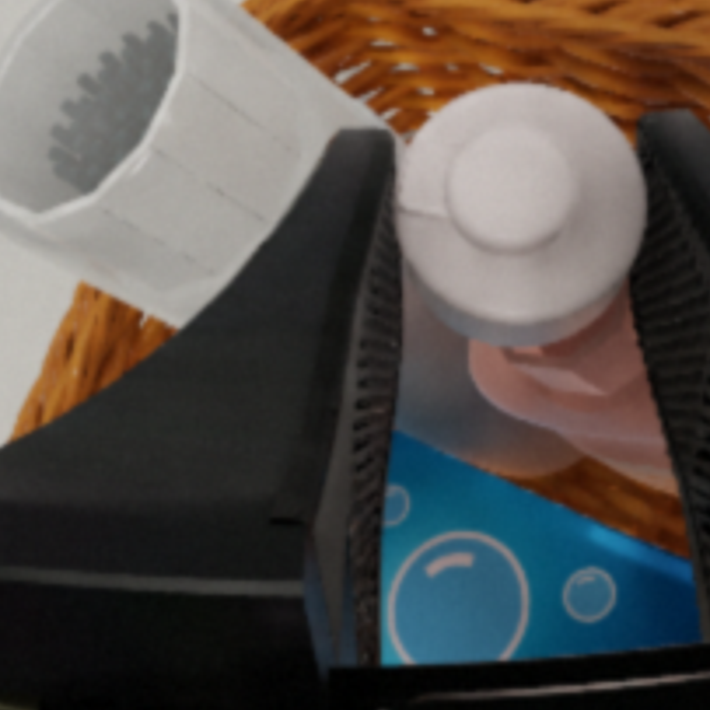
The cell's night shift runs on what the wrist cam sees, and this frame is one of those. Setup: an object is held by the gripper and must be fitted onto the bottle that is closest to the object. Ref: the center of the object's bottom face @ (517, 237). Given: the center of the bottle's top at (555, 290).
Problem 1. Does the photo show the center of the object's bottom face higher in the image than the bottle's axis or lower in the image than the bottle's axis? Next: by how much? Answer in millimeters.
higher, 3 mm
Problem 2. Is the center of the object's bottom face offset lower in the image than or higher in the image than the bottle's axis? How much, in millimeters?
higher, 3 mm
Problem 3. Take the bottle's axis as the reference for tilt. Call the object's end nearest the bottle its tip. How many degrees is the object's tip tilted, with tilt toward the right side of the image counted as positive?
-25°
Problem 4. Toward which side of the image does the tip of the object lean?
Left
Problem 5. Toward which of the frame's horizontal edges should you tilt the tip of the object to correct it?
Toward the bottom edge
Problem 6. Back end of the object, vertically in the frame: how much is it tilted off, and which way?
7°, down
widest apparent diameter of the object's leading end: 230 px
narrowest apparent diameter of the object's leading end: 219 px
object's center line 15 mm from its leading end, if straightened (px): (454, 184)
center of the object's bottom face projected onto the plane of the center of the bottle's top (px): (557, 270)
